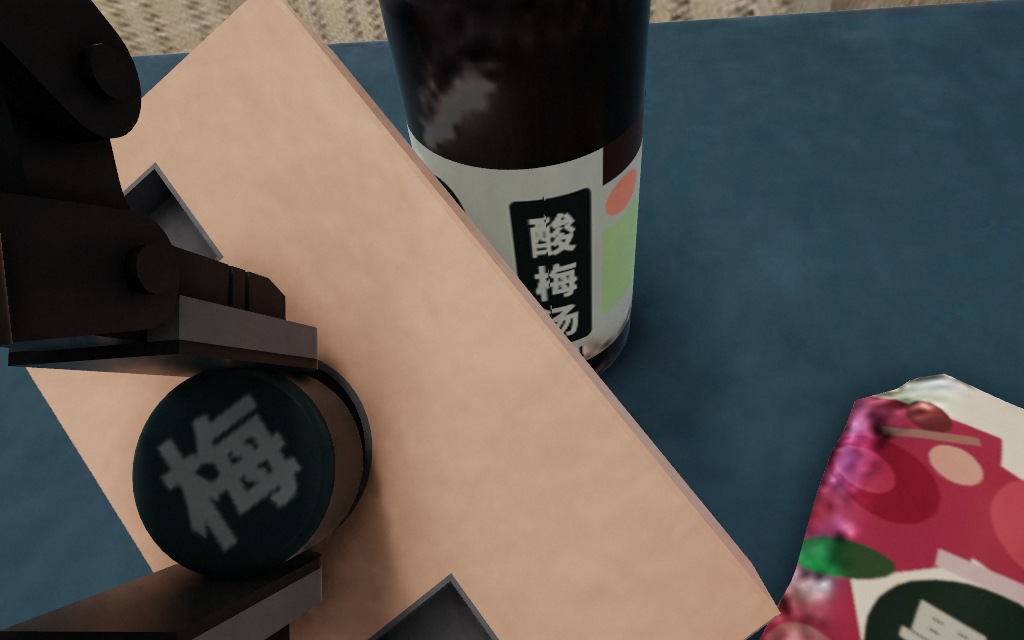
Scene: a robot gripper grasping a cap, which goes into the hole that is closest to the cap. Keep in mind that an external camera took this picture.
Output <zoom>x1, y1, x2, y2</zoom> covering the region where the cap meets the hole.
<zoom>120, 330, 430, 640</zoom>
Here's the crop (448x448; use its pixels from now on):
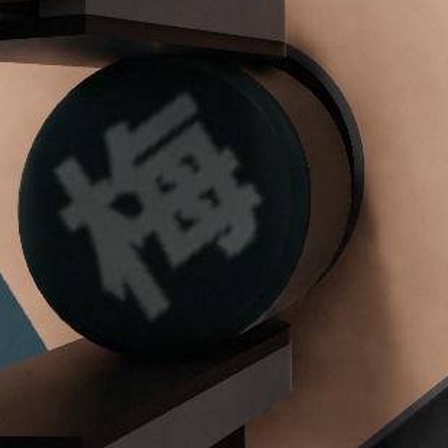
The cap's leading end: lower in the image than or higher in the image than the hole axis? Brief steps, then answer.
Leading end at x=221, y=190, hole at x=232, y=172
Gap along the axis ≈ 5.4 mm
Pushed straight in, it lands at x=246, y=185
Its miss has a component of 15.0 px toward the bottom of the picture
Scale that way ≈ 8.59 px/mm
Offset = 15.0 / 8.59 = 1.7 mm
Final answer: Lower
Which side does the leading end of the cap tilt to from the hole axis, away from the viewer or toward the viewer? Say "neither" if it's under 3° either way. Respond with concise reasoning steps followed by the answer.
If it were straight, the cap would be seen about 30° from end-on
It's seen about 24° from end-on
Its tail end leans 30 - 24 = 6° toward the viewer, so its leading end points away from the viewer
Final answer: Away
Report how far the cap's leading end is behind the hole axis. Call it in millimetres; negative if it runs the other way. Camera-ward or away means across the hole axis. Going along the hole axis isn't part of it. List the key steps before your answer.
Leading end at x=221, y=190, hole at x=232, y=172
Gap along the axis ≈ 5.4 mm
Pushed straight in, it lands at x=246, y=185
Its miss has a component of 11.6 px toward the viewer
Scale that way ≈ 7.89 px/mm
Offset = 11.6 / 7.89 = 1.5 mm
Final answer: -1.5
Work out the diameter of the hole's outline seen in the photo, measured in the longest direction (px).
262
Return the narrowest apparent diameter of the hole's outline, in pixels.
236
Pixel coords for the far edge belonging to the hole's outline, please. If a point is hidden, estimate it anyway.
x=117, y=196
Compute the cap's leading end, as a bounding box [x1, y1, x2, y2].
[95, 57, 351, 327]
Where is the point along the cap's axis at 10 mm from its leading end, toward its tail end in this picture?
x=180, y=198
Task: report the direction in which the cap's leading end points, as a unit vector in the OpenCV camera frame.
[0.08, 0.12, 0.99]
